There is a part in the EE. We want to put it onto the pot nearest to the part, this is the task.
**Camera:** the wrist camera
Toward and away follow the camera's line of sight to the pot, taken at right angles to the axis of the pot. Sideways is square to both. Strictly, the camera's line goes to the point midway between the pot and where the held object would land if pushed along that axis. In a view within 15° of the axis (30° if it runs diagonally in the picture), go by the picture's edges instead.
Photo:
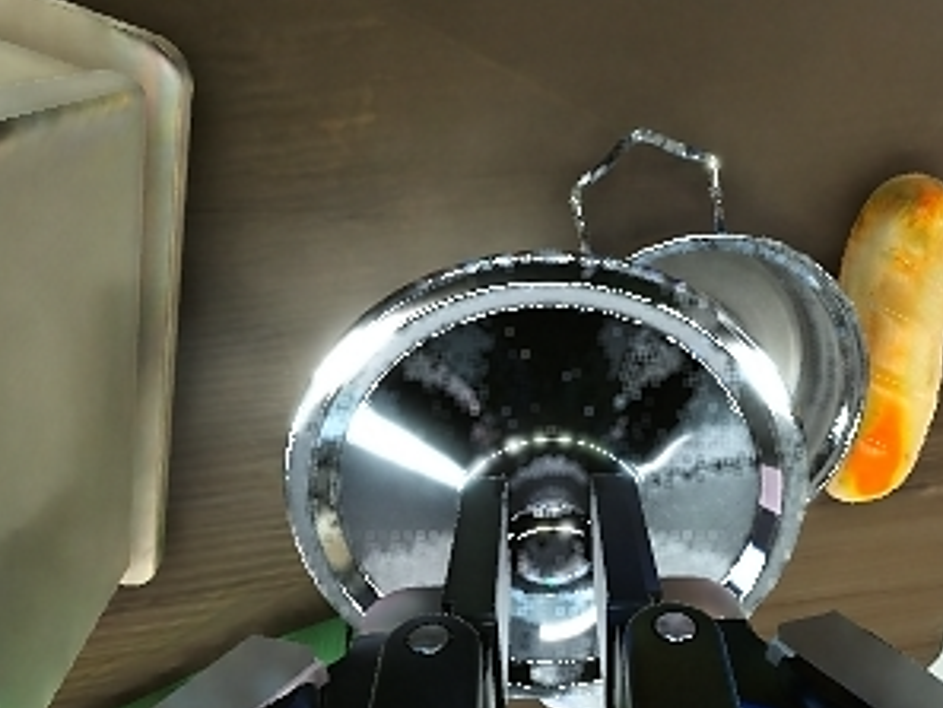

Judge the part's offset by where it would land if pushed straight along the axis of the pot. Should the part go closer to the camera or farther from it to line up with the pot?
Farther

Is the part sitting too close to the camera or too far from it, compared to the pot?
Too close

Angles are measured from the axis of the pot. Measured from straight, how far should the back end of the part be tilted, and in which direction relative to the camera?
2.2°, away from the camera

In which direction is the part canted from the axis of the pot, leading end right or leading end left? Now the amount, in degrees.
4.9° right

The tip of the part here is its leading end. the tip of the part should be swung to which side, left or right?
left

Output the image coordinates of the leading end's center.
(551, 511)

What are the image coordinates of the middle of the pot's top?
(696, 420)

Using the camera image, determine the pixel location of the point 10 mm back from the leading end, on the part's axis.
(552, 541)

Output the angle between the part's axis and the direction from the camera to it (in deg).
33.1

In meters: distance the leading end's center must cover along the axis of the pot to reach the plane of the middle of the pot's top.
0.0606 m

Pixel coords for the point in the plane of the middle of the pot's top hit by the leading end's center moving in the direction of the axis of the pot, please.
(525, 385)

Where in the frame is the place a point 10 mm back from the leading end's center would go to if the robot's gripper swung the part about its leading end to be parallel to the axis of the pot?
(557, 541)
